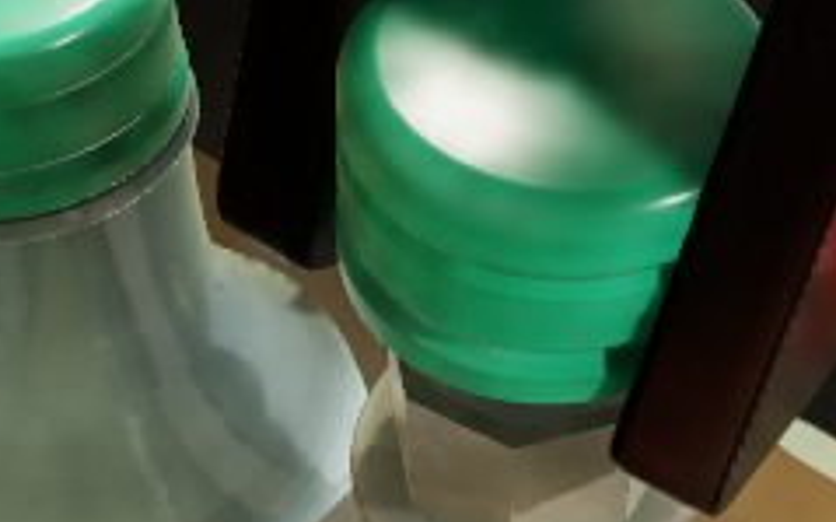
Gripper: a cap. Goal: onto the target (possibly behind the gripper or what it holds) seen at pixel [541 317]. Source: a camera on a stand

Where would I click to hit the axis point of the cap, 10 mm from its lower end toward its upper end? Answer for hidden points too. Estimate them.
(564, 132)
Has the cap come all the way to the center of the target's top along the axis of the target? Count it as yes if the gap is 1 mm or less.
No
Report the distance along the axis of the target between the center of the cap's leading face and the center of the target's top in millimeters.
8 mm
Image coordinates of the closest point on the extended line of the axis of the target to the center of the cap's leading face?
(544, 237)
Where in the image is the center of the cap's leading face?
(551, 239)
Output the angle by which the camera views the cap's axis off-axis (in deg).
40.1
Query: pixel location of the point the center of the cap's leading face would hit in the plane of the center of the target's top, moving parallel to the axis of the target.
(547, 320)
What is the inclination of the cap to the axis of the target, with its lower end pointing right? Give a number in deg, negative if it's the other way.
-3.2
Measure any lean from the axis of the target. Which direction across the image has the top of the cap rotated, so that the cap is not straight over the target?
Right
